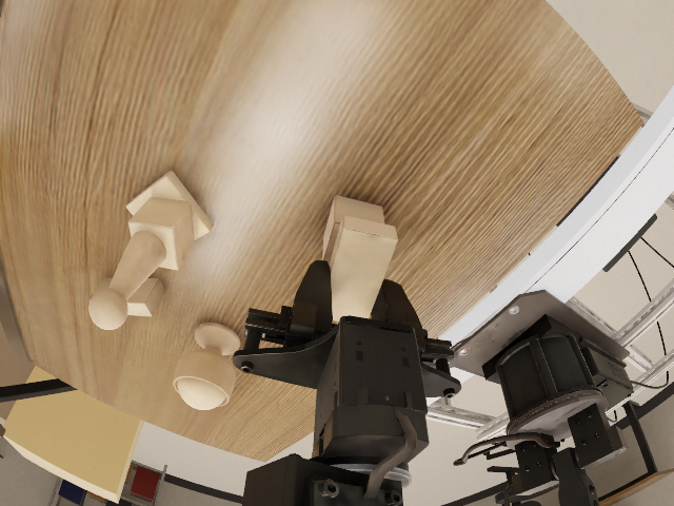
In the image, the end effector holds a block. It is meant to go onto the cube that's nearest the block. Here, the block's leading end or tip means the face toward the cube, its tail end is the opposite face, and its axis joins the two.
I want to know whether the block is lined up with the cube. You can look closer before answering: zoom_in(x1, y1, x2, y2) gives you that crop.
zoom_in(280, 180, 440, 340)
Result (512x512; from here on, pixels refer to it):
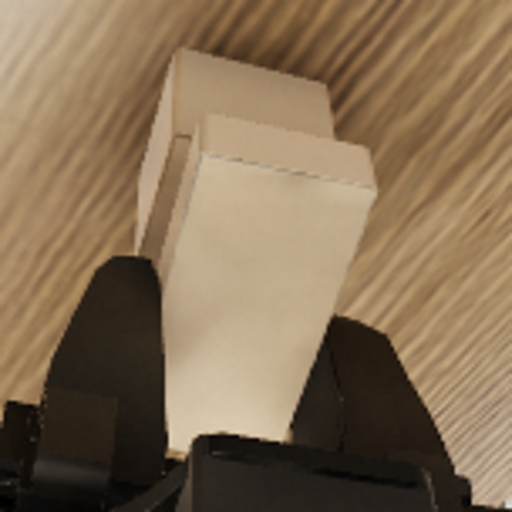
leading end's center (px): (238, 278)
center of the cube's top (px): (234, 223)
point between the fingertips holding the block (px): (227, 328)
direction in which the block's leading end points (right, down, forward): [0.01, -0.54, 0.84]
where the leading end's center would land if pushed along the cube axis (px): (238, 267)

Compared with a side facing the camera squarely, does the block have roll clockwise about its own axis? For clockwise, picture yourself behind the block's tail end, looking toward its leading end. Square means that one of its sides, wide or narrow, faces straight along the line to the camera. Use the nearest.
yes

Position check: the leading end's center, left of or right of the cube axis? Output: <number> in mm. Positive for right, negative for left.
+0.5

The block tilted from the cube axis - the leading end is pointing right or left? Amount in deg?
1° left

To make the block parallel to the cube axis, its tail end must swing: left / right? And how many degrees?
1° left

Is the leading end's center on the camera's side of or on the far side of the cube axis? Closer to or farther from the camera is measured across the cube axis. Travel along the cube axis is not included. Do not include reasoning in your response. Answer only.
far side

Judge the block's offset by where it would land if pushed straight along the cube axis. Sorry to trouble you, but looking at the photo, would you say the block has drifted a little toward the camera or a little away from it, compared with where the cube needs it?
away

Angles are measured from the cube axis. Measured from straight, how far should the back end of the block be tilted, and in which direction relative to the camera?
5°, away from the camera

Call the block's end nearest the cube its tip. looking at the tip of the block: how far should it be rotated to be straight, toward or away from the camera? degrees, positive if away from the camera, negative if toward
-5°
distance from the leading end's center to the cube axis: 9.7 mm
